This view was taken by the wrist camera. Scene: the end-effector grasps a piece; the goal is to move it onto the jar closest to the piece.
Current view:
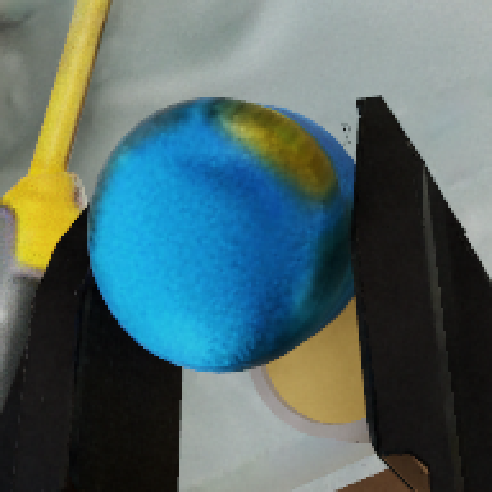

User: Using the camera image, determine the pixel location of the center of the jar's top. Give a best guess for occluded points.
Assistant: [329, 348]
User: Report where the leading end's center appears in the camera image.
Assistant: [252, 227]
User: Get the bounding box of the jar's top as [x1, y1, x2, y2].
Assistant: [245, 258, 419, 438]
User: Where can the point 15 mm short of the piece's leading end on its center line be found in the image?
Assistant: [215, 235]
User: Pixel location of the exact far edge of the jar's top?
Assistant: [246, 334]
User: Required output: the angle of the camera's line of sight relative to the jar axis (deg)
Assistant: 16°
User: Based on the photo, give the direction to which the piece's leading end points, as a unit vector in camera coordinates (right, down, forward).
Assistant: [0.35, -0.07, 0.94]
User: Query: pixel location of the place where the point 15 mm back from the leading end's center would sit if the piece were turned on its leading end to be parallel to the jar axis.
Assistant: [210, 214]
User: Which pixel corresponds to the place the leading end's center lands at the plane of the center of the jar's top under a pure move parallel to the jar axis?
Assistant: [297, 241]
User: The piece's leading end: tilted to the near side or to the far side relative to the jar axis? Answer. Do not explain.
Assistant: Far side
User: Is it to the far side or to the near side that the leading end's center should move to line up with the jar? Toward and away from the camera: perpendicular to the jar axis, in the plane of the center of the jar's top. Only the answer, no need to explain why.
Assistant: Near side
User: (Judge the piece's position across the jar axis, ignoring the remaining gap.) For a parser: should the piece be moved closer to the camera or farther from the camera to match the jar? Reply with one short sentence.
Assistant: It should be moved closer to the camera.
